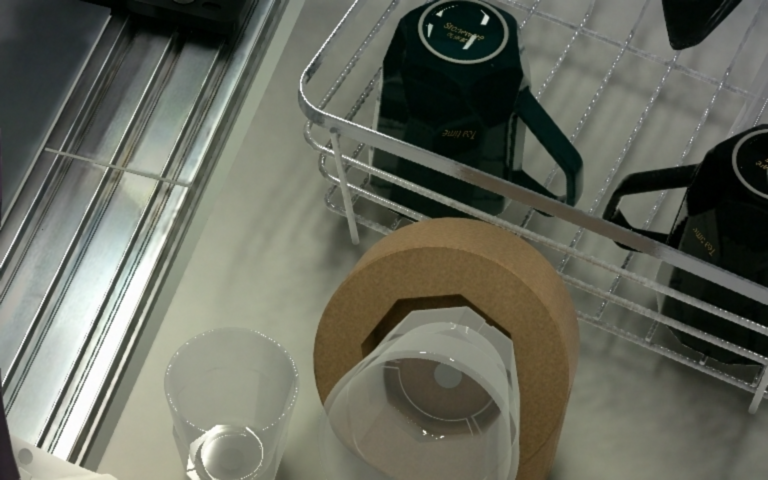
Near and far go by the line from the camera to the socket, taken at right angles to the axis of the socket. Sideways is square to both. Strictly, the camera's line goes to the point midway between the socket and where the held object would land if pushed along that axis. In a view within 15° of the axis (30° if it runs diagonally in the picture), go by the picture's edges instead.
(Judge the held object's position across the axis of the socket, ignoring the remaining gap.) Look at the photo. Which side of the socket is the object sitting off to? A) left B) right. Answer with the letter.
B

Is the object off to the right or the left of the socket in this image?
The right

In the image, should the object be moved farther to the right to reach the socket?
No
